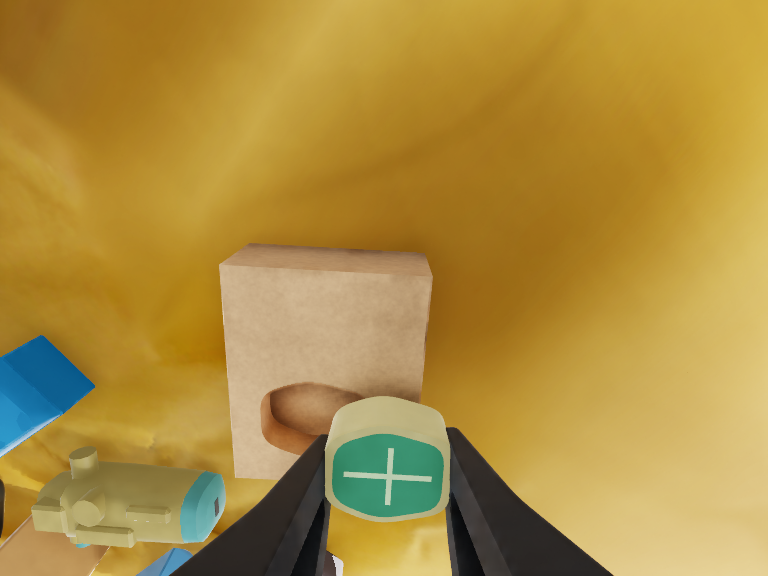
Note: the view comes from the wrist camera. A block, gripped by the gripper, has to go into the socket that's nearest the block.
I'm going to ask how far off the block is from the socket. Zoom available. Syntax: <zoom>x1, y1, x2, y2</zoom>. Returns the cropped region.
<zoom>130, 136, 570, 576</zoom>
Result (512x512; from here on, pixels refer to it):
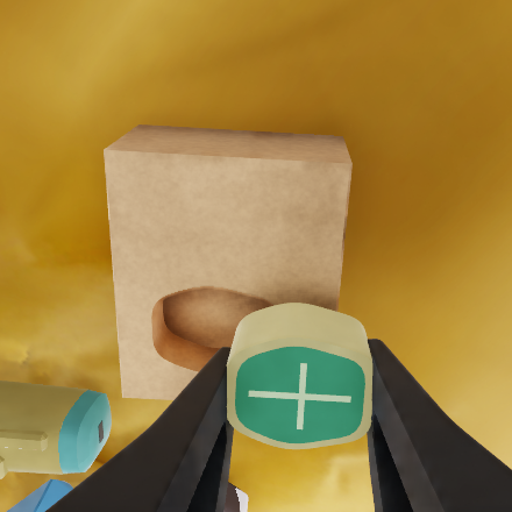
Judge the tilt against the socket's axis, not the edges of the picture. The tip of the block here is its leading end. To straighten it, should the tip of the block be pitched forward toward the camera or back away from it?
The tip should be pitched forward toward the camera.
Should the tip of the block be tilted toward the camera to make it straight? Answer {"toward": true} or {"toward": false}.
{"toward": true}
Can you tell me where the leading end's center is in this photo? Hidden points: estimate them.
[299, 353]
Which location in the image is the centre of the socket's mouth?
[215, 331]
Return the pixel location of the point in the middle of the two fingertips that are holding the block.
[300, 363]
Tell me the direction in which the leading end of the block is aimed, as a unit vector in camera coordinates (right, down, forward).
[0.01, -0.15, 0.99]
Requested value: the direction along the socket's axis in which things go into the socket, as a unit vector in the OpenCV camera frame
[0.01, -0.33, 0.95]
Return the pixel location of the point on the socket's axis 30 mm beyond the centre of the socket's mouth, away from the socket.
[188, 433]
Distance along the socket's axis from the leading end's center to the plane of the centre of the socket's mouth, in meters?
0.0075 m
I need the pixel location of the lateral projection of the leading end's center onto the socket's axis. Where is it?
[209, 352]
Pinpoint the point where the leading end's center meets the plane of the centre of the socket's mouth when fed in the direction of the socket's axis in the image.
[299, 333]
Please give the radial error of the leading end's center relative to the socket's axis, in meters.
0.0205
